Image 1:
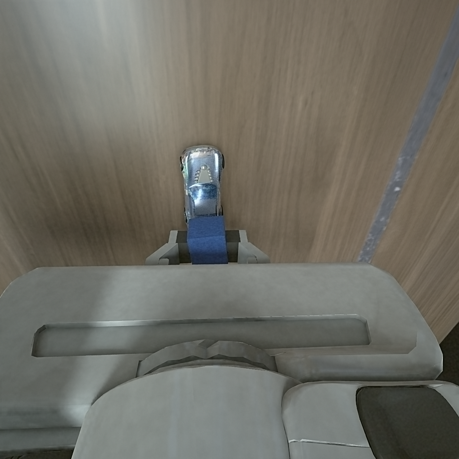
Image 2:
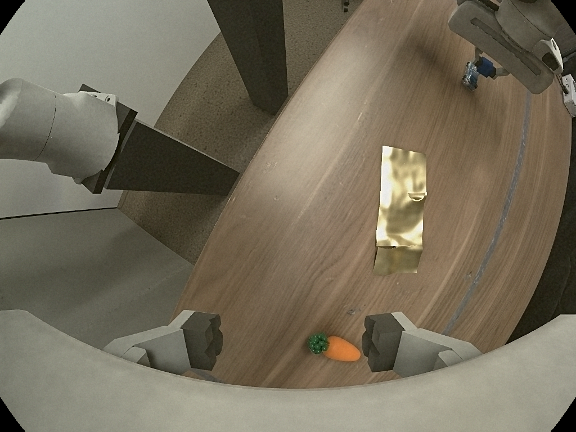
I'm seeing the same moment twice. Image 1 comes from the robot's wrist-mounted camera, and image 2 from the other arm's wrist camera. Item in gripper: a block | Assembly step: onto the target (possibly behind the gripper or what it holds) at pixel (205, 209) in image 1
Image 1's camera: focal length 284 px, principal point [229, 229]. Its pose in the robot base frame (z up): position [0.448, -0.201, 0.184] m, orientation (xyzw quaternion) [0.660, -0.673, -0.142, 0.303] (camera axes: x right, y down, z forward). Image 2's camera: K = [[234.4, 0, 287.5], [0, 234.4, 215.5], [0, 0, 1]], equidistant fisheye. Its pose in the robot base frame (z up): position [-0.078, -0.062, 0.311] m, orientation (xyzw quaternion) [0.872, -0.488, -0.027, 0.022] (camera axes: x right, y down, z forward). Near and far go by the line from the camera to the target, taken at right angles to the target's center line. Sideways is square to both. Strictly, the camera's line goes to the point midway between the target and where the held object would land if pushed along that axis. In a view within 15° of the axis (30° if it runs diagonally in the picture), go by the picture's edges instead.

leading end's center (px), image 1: [208, 230]
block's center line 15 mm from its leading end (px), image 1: [208, 243]
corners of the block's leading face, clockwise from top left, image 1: [188, 218], [223, 214], [226, 242], [194, 245]
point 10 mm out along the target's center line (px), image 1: [207, 216]
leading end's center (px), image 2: [481, 70]
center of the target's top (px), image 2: [474, 75]
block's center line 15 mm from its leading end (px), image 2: [485, 66]
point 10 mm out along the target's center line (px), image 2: [477, 73]
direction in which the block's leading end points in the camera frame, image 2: [0.15, 0.04, 0.99]
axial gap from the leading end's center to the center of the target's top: 25.9 mm
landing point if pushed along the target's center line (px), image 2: [474, 75]
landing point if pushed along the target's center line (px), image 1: [203, 211]
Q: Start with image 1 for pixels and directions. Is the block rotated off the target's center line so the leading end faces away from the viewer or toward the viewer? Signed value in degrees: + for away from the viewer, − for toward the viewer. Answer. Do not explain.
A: 3
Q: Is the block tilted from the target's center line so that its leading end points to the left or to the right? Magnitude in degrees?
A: right, 9°
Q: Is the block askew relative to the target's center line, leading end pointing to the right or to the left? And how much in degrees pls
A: right, 9°
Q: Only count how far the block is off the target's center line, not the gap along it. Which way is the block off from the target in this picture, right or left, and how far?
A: Left, 2.3 mm
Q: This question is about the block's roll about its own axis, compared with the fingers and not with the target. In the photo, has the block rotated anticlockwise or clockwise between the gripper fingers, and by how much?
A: It has rotated 7° anticlockwise between the fingers.
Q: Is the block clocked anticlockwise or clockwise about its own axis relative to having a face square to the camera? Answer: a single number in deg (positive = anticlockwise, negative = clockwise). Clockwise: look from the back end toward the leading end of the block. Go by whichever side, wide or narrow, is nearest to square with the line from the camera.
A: 7
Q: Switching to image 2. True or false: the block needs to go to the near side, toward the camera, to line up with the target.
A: False
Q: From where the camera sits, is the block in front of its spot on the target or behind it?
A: in front
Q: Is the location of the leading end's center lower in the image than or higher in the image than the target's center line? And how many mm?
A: higher, 0.9 mm
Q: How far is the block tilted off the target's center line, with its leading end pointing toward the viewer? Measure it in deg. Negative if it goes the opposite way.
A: -3
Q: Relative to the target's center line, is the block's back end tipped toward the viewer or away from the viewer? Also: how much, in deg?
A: toward, 3°
